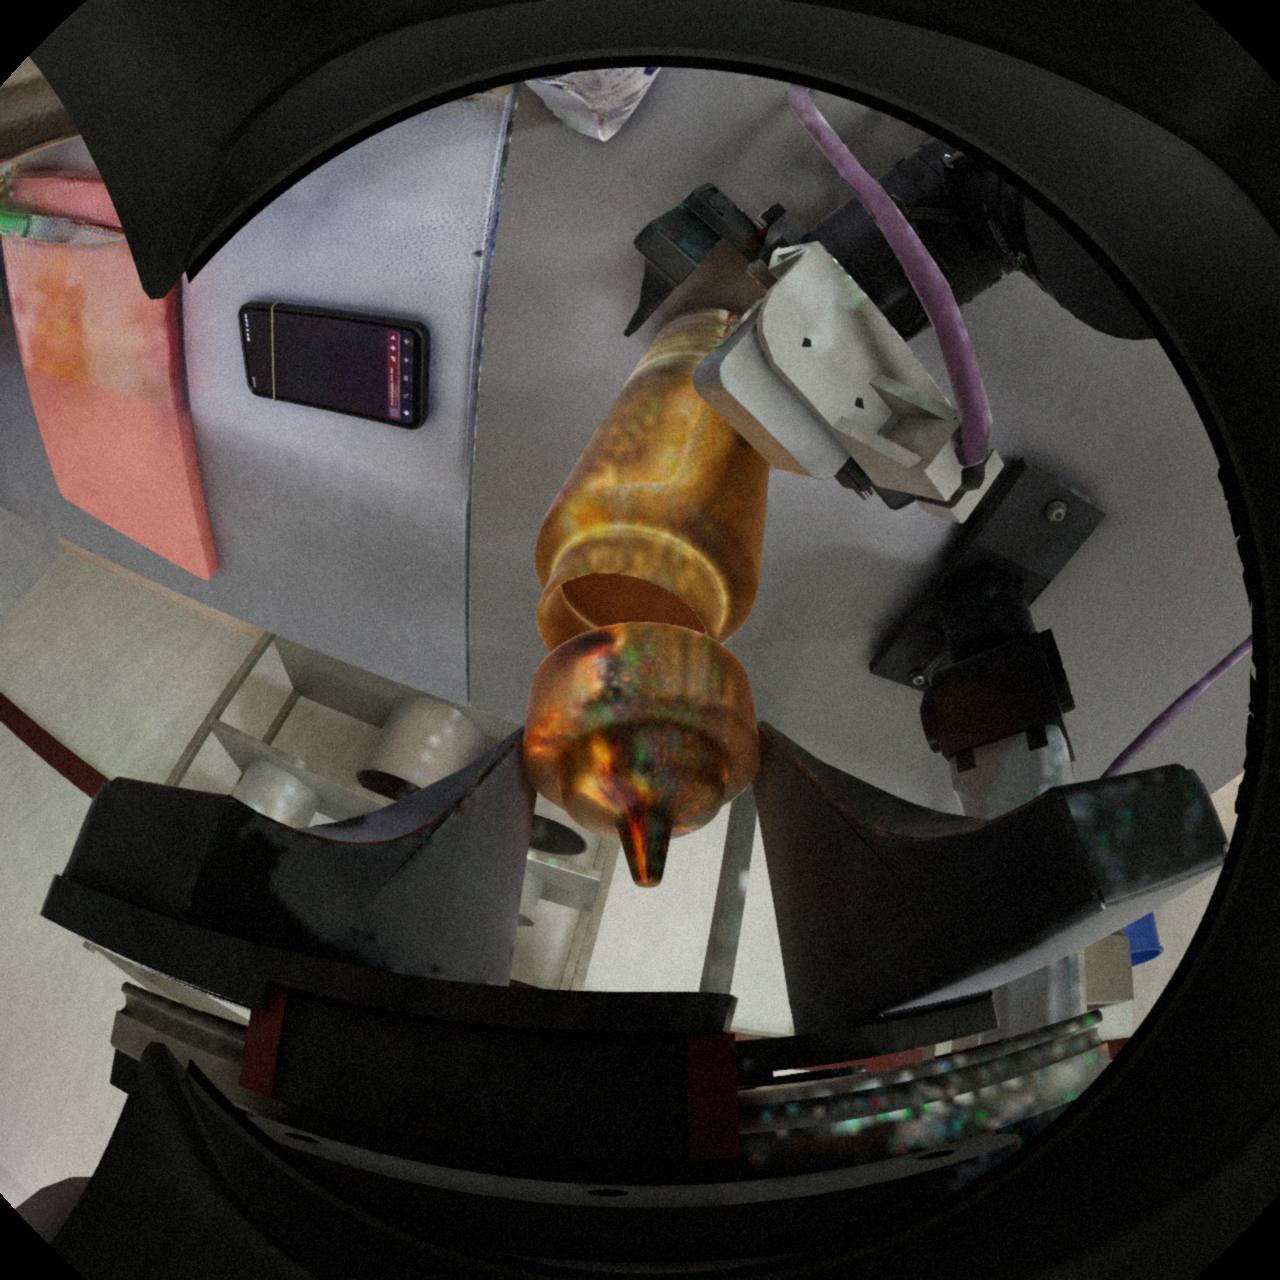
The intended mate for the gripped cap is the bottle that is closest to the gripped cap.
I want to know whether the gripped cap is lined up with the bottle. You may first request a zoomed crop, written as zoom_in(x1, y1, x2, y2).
zoom_in(420, 530, 990, 1100)
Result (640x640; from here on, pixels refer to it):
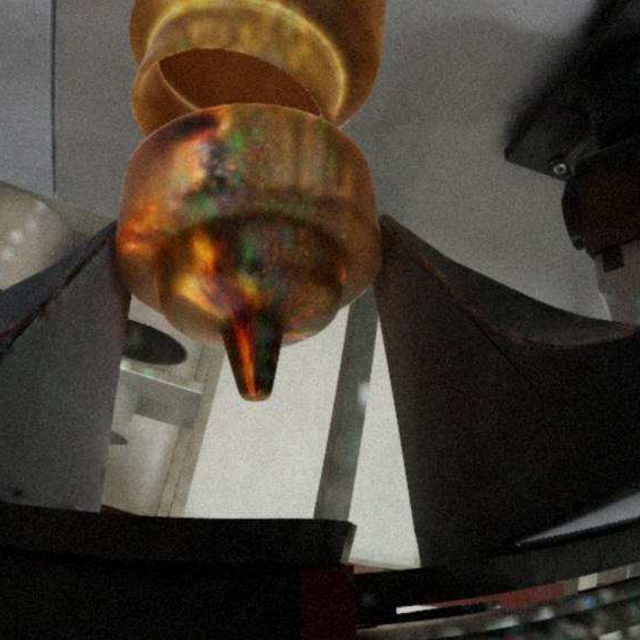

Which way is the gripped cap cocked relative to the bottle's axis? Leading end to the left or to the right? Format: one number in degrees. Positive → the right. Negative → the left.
-12

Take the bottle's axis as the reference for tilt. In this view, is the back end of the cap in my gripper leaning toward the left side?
No

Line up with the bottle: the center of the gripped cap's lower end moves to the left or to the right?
left

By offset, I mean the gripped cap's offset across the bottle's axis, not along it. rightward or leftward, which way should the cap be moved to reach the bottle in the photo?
leftward

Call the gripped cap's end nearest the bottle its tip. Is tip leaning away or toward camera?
away

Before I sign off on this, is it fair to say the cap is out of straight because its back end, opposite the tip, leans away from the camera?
No

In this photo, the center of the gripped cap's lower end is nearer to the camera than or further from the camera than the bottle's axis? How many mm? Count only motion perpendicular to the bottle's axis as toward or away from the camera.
0.4 mm further
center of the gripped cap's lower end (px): [247, 194]
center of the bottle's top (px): [227, 124]
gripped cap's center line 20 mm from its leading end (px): [249, 266]
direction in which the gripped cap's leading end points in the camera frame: [-0.02, -0.69, 0.72]
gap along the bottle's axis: 18.1 mm
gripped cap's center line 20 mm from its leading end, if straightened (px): [227, 268]
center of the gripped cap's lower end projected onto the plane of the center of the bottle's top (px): [263, 136]
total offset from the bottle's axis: 9.1 mm
